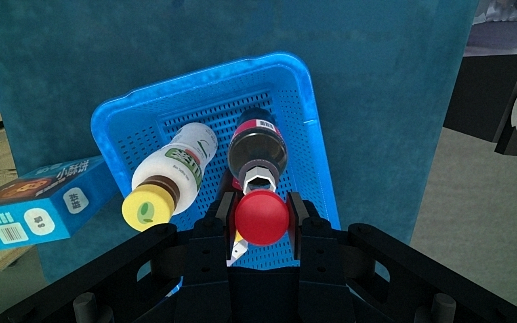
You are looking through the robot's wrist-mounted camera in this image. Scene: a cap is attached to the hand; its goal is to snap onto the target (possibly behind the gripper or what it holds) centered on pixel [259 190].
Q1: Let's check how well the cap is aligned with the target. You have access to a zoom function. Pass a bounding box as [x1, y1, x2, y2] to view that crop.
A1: [210, 150, 330, 270]
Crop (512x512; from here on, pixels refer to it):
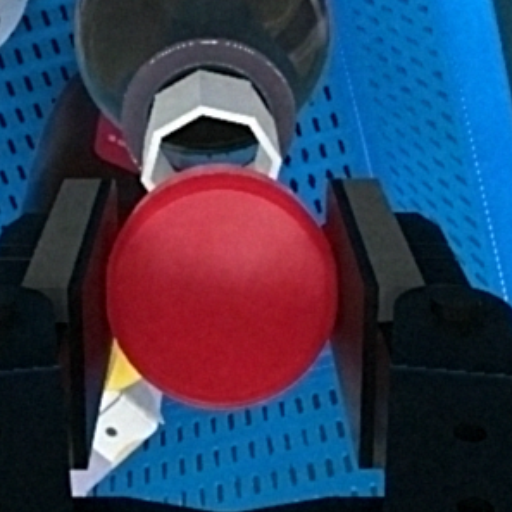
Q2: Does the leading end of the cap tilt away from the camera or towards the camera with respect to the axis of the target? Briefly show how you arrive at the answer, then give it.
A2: If it were straight, the cap would be seen about 31° from end-on
It's seen about 9° from end-on
Its rear end leans 31 - 9 = 22° towards the camera, so its leading end points away from the camera
So: Away
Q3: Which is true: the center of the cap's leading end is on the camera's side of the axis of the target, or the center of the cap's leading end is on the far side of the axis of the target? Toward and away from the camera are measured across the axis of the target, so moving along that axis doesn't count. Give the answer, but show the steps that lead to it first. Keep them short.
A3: Leading end at (220,268), target at (211,170)
Gap along the axis ≈ 38.0 mm
Pushed straight on, it lands at (213,156)
Its miss has a component of 14.1 px towards the camera
Scale that way ≈ 5.14 px/mm
Offset = 14.1 / 5.14 = 2.7 mm
So: Camera's side
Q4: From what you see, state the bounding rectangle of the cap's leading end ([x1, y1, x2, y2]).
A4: [116, 164, 323, 372]
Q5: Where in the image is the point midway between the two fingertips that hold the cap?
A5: (221,262)
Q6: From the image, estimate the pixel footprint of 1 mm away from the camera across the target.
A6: 5.1
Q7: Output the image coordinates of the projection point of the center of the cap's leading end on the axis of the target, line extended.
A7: (217,284)
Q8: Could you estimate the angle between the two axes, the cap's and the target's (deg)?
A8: 22 deg
